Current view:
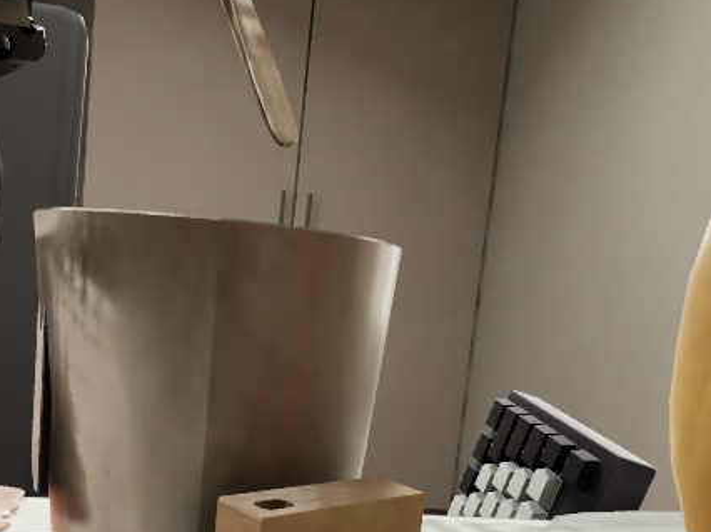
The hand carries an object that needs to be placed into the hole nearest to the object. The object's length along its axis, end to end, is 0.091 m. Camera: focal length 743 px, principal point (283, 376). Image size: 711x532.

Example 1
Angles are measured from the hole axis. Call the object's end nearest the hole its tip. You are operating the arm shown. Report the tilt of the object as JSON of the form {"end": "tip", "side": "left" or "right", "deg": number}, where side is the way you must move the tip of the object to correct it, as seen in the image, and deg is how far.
{"end": "tip", "side": "left", "deg": 24.5}
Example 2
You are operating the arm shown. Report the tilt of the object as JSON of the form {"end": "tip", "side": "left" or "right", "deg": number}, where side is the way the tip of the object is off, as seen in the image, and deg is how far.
{"end": "tip", "side": "right", "deg": 24.5}
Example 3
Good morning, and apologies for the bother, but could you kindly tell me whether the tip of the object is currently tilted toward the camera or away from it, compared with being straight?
Toward
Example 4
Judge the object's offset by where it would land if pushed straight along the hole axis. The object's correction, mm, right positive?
3.6 mm
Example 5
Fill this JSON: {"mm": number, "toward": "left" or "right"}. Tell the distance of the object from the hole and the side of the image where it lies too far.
{"mm": 3.6, "toward": "left"}
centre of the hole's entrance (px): (274, 504)
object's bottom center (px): (288, 144)
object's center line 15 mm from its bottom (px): (260, 69)
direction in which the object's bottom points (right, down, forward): [0.33, 0.94, -0.11]
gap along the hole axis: 65.4 mm
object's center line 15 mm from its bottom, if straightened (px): (296, 56)
